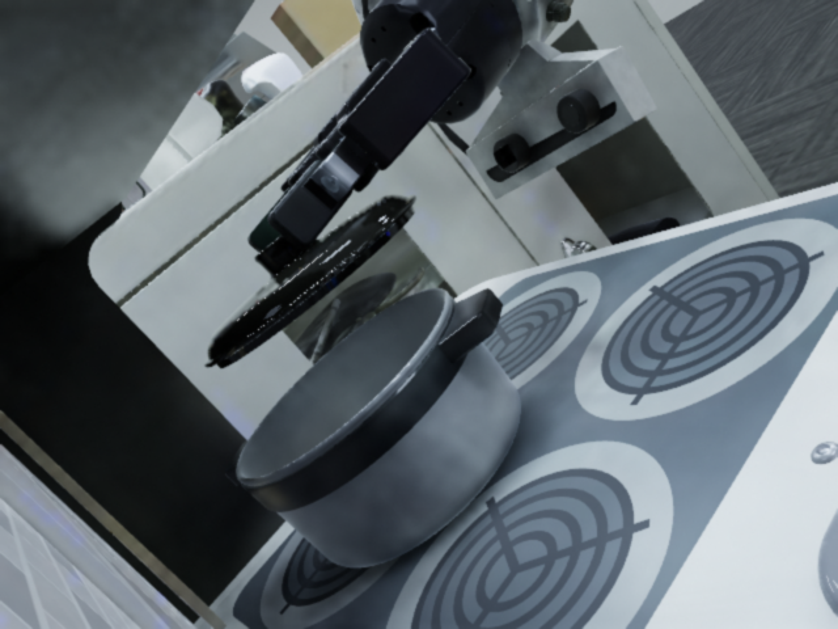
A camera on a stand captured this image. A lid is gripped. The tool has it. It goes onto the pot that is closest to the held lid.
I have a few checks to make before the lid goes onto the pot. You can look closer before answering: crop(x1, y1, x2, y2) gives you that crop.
crop(200, 100, 600, 500)
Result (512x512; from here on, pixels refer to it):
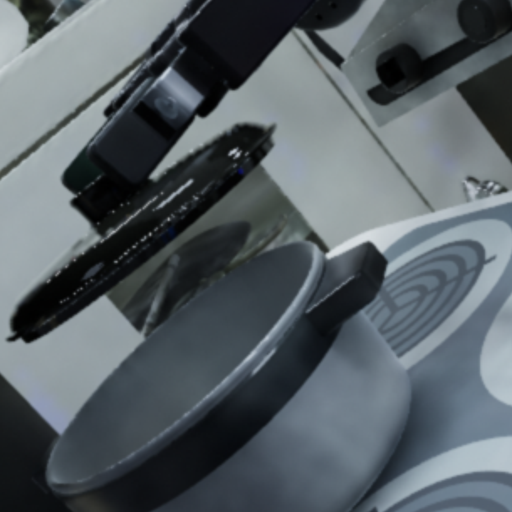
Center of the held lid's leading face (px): (150, 239)
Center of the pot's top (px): (179, 355)
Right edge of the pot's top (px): (310, 239)
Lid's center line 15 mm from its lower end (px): (123, 207)
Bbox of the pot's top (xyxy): [45, 239, 317, 488]
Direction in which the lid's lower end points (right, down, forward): [0.61, 0.77, 0.18]
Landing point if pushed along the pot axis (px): (210, 307)
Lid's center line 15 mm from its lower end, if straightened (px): (122, 208)
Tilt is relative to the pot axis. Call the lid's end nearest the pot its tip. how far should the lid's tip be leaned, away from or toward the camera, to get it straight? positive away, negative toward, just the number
+3°
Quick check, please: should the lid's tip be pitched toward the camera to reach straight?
No
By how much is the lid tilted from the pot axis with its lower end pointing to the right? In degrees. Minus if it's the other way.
-2
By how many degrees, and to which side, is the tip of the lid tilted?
2° to the left
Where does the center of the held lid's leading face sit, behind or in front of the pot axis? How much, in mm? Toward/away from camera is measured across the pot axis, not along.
Unclear from this view: probably between 18.0 mm behind and 28.0 mm behind. A closer look or another angle would help.
